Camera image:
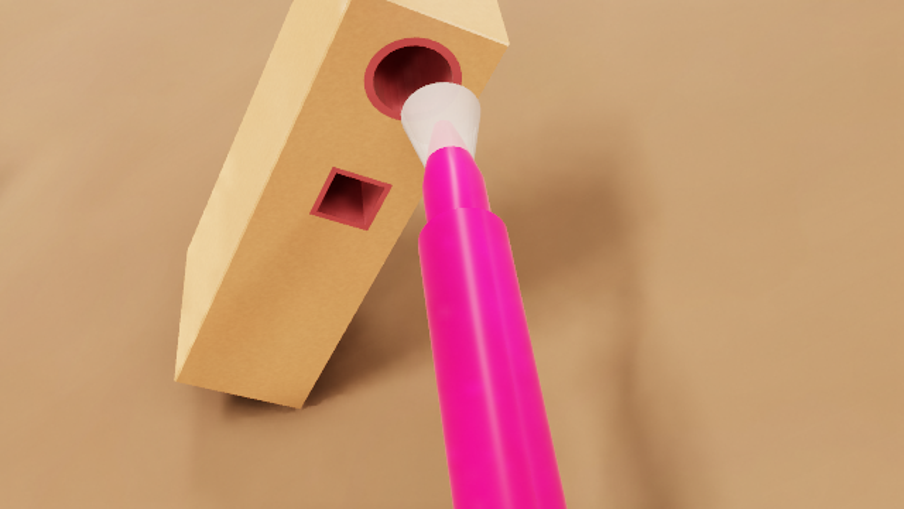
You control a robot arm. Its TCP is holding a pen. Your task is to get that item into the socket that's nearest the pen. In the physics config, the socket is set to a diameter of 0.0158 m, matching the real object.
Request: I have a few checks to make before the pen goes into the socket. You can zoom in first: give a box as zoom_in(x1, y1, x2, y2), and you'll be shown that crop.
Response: zoom_in(210, 0, 650, 440)
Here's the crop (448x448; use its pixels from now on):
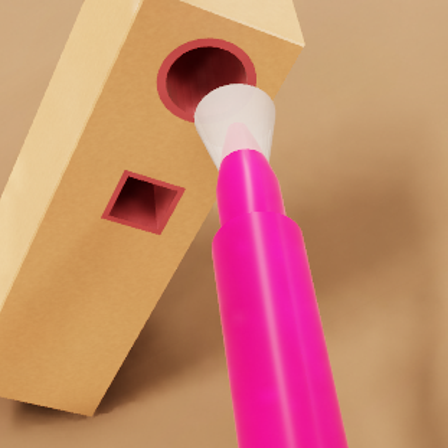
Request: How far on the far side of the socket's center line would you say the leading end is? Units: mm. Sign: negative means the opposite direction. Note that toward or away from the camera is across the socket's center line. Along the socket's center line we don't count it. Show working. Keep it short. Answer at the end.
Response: Leading end at (233, 110), socket at (206, 82)
Gap along the axis ≈ 13.7 mm
Pushed straight in, it lands at (226, 70)
Its miss has a component of 8.4 px toward the camera
Scale that way ≈ 4.39 px/mm
Offset = 8.4 / 4.39 = 1.9 mm
Final answer: -1.9
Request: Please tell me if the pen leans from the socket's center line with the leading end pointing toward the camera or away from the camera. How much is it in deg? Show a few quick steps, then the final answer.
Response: If it were straight, the pen would be seen about 35° from end-on
It's seen about 39° from end-on
Its back end leans 39 - 35 = 4° away from the camera, so its leading end points toward the camera
Final answer: toward, 4°
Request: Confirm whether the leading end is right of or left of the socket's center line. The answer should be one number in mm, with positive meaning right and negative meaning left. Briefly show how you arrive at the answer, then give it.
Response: Leading end at (233, 110), socket at (206, 82)
Gap along the axis ≈ 13.7 mm
Pushed straight in, it lands at (226, 70)
Its miss has a component of 21.5 px right
Scale that way ≈ 5.16 px/mm
Offset = 21.5 / 5.16 = 4.2 mm
Final answer: 4.2
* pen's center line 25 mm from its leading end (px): (250, 202)
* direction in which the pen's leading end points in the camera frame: [-0.12, -0.72, 0.69]
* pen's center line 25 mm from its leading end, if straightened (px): (249, 194)
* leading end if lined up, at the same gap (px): (213, 122)
